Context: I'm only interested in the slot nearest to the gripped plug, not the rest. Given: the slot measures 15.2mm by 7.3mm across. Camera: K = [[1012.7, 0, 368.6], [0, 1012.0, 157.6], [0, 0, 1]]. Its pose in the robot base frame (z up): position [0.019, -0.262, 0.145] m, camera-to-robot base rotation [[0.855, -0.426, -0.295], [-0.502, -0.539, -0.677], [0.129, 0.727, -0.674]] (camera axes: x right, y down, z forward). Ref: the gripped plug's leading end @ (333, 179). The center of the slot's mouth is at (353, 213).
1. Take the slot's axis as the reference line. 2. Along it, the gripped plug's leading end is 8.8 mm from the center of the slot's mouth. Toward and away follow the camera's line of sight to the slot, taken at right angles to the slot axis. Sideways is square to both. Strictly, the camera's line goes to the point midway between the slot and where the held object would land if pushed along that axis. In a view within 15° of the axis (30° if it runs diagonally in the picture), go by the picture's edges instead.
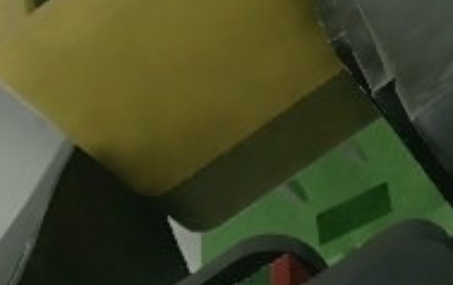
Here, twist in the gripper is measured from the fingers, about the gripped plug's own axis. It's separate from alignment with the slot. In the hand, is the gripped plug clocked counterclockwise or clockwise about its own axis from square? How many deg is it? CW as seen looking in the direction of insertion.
1° clockwise
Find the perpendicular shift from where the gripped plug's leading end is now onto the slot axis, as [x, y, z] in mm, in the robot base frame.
[-1.4, 0.0, 1.3]
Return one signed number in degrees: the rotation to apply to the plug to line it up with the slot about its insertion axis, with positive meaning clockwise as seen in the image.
11
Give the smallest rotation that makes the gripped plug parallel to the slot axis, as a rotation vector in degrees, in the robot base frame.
[-1, 0, 0]
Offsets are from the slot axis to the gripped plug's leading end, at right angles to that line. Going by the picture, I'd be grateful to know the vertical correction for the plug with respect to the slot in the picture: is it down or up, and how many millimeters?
Down, 1.9 mm
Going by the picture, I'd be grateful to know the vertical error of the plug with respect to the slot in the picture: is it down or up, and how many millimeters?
Up, 1.9 mm
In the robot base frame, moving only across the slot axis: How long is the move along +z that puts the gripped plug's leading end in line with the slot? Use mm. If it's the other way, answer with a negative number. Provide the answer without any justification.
1.3
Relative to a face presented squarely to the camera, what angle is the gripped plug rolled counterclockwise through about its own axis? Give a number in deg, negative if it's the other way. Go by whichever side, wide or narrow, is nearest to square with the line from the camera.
-16
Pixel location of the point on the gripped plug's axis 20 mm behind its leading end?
(268, 114)
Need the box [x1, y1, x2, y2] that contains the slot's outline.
[315, 180, 392, 246]
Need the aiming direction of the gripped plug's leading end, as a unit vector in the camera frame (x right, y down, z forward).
[0.49, 0.53, 0.69]
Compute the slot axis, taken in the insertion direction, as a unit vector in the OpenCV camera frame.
[0.50, 0.54, 0.68]
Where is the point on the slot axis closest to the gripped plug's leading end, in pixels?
(327, 188)
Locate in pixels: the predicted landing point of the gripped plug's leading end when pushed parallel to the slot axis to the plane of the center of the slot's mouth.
(359, 204)
